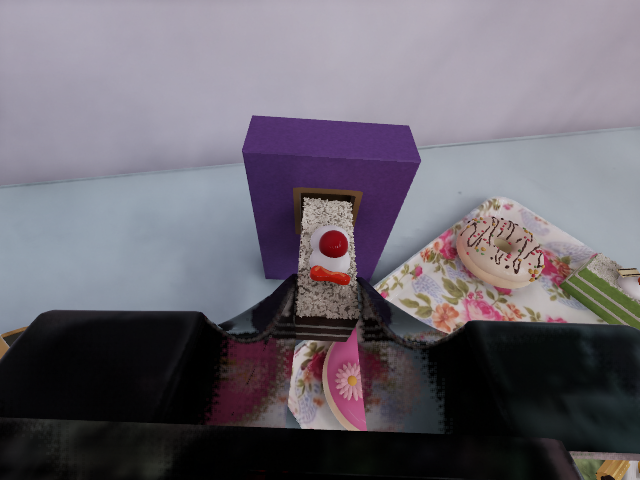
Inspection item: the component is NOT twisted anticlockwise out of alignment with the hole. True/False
True
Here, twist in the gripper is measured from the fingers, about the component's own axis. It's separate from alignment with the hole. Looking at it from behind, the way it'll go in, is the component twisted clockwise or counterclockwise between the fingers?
clockwise
